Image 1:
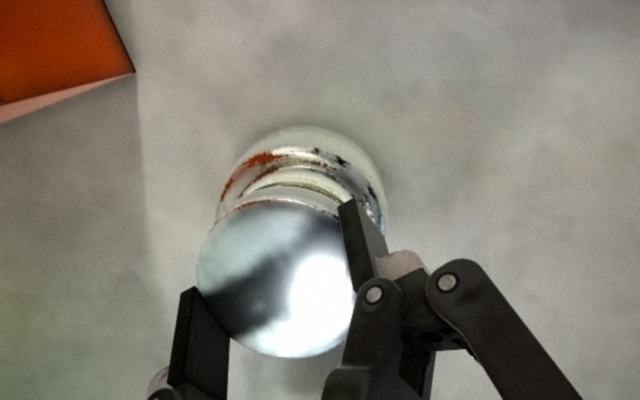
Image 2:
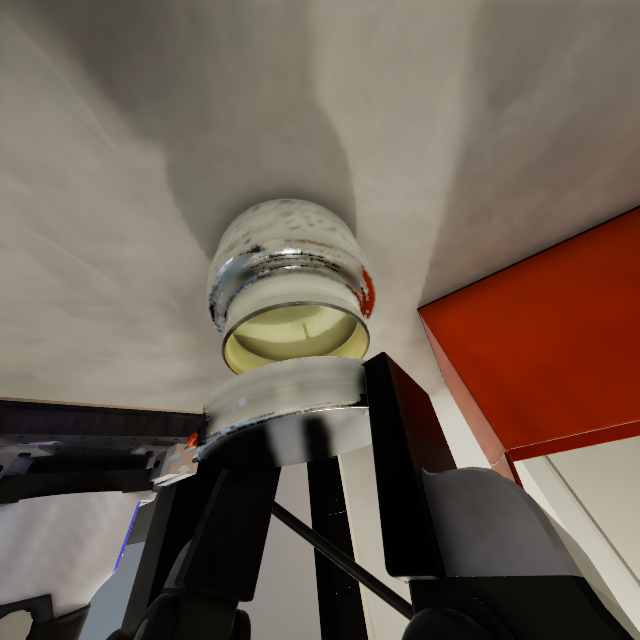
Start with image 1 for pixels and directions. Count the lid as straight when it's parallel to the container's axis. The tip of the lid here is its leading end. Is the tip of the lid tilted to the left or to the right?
The tip is tilted to the right.

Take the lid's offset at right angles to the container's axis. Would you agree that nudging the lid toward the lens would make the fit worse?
Yes

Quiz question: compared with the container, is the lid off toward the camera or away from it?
Toward it
